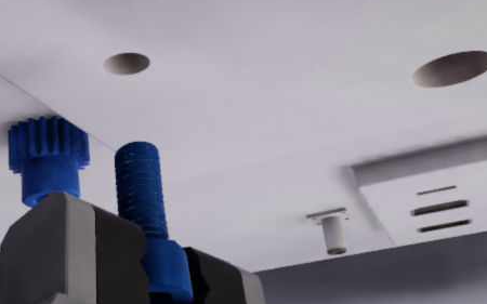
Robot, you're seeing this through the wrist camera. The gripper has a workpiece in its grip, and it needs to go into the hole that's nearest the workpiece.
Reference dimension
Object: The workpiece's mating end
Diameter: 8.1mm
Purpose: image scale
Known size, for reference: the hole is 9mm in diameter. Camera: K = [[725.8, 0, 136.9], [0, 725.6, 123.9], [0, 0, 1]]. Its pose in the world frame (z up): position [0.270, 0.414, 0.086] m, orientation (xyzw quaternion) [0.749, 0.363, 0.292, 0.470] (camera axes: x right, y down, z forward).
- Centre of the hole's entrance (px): (126, 64)
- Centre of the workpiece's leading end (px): (136, 154)
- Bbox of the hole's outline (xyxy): [102, 53, 149, 75]
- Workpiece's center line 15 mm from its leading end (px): (143, 229)
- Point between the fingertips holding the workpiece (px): (134, 242)
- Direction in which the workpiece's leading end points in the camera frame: [-0.08, -0.77, 0.63]
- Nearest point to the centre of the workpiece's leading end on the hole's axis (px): (136, 167)
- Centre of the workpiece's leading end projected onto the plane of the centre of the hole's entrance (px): (125, 48)
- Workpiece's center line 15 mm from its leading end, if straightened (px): (145, 238)

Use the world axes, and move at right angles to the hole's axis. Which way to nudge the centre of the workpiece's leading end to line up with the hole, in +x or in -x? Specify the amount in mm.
5.5 mm +x

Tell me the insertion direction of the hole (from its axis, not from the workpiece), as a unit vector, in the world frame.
[0.00, 0.00, -1.00]

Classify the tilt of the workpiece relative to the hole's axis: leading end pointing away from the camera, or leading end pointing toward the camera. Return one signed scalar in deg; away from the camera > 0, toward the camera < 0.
16

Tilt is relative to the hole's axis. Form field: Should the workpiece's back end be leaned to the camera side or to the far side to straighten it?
The back end should be leaned 16° to the far side.

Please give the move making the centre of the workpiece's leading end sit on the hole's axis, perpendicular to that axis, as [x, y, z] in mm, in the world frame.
[5.5, -3.8, 0.0]

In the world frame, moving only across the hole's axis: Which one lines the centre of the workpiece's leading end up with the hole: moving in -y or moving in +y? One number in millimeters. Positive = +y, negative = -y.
-3.8

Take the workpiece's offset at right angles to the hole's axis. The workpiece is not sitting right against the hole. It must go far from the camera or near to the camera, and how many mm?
Far from the camera, by 6.7 mm.

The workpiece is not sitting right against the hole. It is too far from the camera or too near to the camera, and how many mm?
Too near to the camera, by 6.7 mm.
